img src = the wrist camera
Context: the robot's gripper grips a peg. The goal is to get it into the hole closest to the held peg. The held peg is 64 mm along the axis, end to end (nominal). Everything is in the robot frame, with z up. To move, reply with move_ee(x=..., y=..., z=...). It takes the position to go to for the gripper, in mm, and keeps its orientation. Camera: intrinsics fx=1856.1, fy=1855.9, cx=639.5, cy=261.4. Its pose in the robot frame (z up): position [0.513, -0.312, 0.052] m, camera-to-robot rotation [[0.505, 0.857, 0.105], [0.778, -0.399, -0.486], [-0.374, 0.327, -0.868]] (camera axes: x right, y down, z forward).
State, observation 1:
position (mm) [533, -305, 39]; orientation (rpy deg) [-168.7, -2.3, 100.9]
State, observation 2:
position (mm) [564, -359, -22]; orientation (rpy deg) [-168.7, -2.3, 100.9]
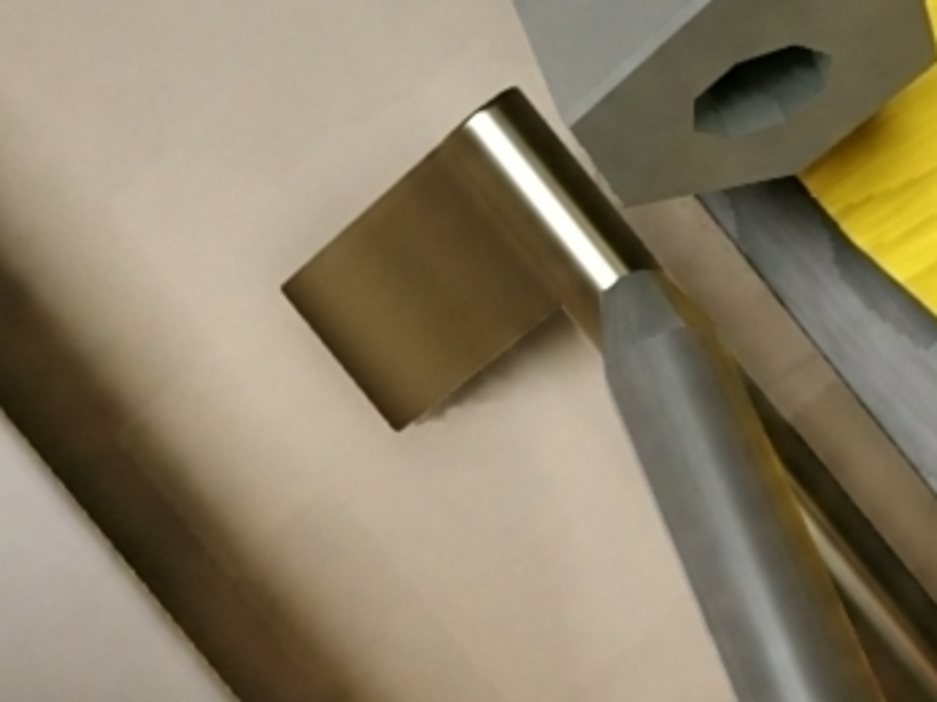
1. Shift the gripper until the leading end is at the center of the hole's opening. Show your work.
Now at [564, -359, -22]
Move by [-6, 15, 3]
x: 564 - 6 = 558
y: -359 + 15 = -344
z: -22 + 3 = -19
Final answer: move_ee(x=558, y=-344, z=-19)
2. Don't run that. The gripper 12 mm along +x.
move_ee(x=576, y=-359, z=-22)
